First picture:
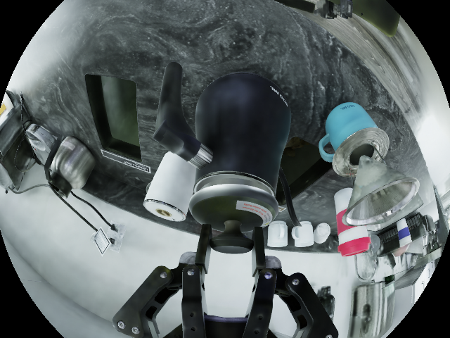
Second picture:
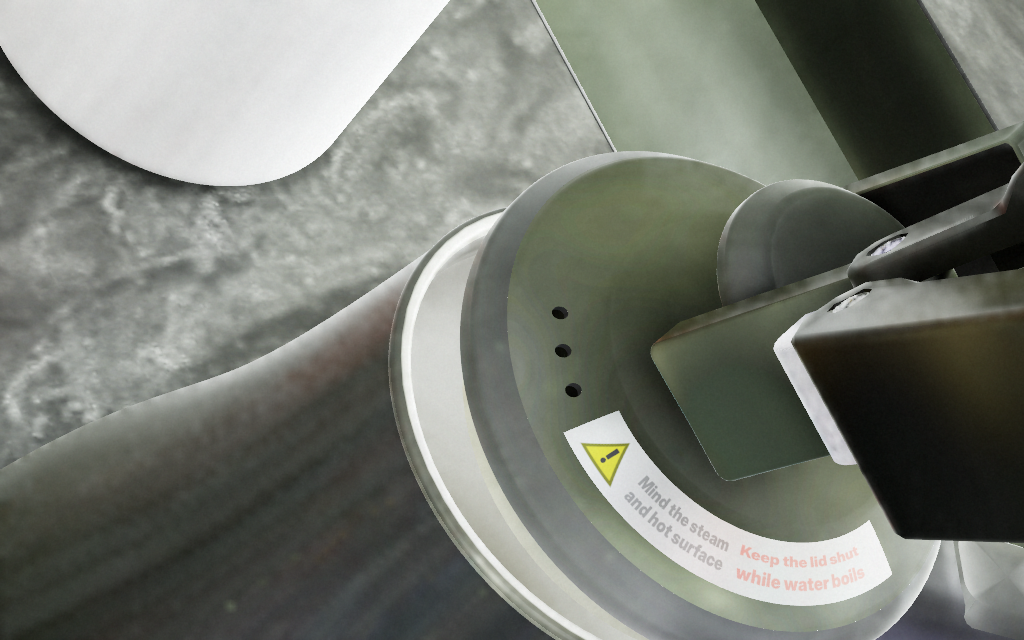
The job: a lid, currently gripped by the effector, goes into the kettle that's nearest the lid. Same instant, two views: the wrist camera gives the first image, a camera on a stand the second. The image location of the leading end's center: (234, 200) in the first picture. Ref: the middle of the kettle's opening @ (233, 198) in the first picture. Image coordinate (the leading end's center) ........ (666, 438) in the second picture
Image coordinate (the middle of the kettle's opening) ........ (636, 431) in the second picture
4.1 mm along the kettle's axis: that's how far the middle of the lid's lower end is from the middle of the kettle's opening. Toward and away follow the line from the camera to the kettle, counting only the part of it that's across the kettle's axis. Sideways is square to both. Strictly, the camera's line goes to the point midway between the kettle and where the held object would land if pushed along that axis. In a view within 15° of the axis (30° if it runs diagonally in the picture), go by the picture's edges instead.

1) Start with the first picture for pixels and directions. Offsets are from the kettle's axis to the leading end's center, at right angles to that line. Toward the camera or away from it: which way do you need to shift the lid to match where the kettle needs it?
Away
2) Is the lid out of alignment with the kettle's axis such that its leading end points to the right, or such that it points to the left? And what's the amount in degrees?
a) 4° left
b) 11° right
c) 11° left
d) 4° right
a
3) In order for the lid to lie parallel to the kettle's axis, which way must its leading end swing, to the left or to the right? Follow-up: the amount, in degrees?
right, 4°
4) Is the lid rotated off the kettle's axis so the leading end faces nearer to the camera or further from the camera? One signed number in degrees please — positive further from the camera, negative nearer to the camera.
3
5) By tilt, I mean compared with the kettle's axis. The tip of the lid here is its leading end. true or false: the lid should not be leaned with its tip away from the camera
true
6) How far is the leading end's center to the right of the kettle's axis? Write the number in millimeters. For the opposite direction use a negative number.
0.5
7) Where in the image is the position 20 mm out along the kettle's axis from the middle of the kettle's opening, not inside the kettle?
(231, 217)
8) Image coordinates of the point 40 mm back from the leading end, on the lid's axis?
(231, 241)
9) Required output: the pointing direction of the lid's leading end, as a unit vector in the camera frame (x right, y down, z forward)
[0.07, -0.74, 0.67]
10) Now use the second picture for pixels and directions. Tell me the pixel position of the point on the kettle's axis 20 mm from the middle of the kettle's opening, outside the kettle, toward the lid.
(712, 362)
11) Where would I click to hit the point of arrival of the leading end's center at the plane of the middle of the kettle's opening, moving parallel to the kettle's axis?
(651, 452)
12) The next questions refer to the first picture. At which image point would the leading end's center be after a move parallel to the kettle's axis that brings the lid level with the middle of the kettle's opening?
(234, 196)
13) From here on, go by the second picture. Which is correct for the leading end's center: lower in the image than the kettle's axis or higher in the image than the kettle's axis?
lower
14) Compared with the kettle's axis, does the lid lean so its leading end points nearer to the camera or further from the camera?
further
